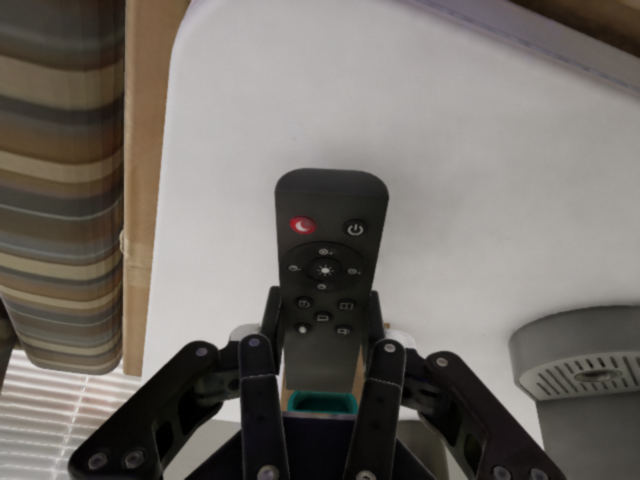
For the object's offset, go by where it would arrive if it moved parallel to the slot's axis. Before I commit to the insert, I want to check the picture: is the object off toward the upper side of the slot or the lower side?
It's off toward the upper side in the picture.
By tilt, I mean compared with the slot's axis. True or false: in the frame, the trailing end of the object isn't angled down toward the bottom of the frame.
True
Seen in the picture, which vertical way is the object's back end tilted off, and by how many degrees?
Up, 9°
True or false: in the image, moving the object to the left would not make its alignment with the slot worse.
False
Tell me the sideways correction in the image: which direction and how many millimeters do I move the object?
Right, 3 mm
